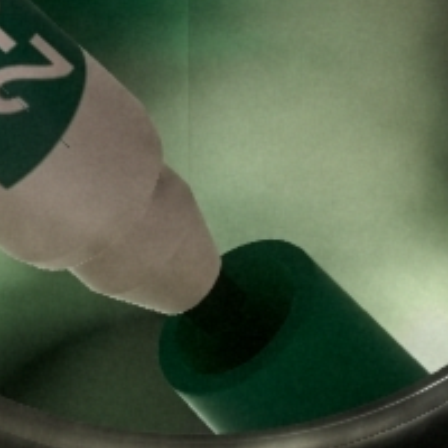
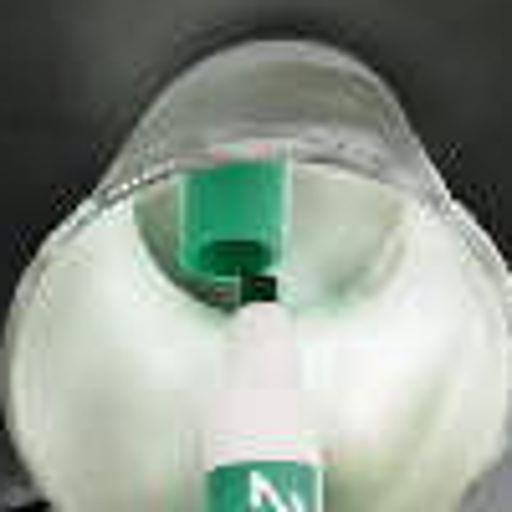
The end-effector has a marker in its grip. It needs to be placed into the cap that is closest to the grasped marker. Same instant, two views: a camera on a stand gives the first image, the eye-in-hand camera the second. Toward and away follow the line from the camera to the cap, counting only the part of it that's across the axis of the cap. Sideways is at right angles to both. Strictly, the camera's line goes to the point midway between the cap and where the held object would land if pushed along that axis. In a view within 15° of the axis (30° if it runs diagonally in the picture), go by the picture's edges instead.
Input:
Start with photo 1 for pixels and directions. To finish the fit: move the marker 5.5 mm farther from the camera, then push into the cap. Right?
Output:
No. Tilt the marker's tail end 3° right and 2° closer to the camera, pivoting on its leading end. Then make that move, and push it straight in.
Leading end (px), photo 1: x=236, y=316
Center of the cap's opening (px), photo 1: x=234, y=315
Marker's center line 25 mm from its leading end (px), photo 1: x=51, y=151
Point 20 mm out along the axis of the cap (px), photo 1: x=102, y=180
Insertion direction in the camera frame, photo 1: [0.55, 0.54, 0.64]
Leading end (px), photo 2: x=256, y=269
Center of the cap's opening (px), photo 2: x=231, y=257
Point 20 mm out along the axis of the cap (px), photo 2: x=230, y=383
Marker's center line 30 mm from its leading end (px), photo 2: x=257, y=468
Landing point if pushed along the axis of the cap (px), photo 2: x=256, y=243
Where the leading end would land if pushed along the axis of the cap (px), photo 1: x=261, y=342
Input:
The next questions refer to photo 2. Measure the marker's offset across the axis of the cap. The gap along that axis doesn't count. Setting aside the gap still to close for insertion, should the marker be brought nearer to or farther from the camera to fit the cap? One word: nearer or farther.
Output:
farther
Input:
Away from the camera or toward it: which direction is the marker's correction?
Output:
Away from the camera.
